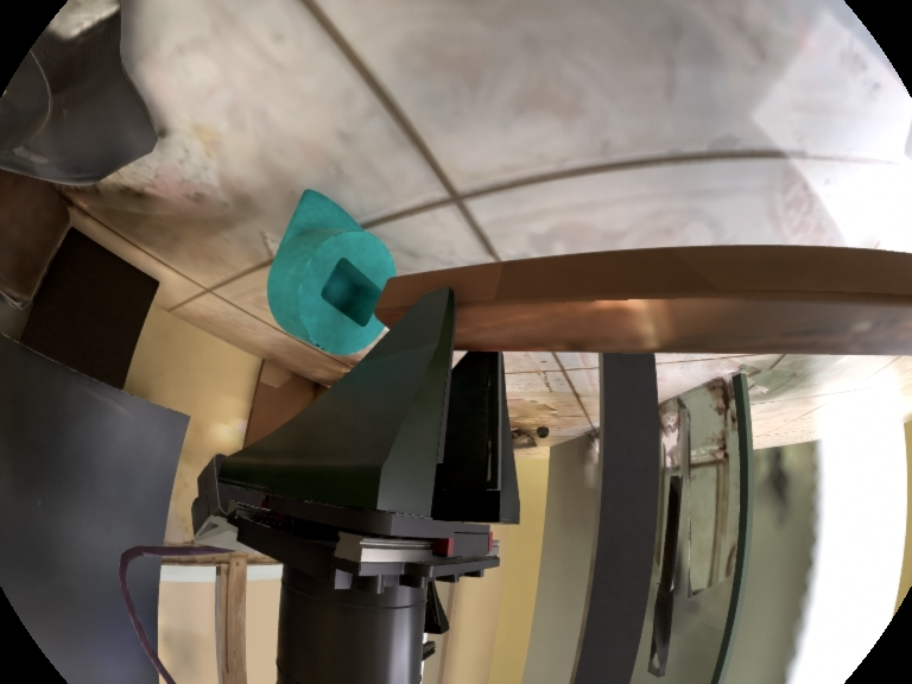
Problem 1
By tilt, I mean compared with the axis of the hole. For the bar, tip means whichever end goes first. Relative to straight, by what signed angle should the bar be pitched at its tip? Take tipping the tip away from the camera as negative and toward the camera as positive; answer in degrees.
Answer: +2°
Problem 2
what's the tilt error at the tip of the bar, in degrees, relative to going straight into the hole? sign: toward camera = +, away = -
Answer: -2°
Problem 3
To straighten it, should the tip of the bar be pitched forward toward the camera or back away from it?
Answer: The tip should be pitched forward toward the camera.
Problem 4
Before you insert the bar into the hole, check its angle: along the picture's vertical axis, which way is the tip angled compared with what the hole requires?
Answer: Down
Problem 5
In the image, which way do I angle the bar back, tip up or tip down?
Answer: Tip up
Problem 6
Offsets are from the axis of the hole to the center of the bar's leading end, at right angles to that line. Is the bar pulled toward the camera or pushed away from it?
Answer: pushed
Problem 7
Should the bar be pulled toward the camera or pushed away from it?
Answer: pulled
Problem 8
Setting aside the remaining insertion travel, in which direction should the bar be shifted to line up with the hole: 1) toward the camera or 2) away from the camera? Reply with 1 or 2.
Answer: 1
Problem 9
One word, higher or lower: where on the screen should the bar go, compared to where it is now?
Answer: higher
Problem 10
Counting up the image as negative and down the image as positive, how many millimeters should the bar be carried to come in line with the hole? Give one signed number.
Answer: -4.2 mm
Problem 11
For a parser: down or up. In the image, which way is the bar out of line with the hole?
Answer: down
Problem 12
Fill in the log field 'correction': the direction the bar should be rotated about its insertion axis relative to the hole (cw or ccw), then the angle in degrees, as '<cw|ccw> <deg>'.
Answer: ccw 4
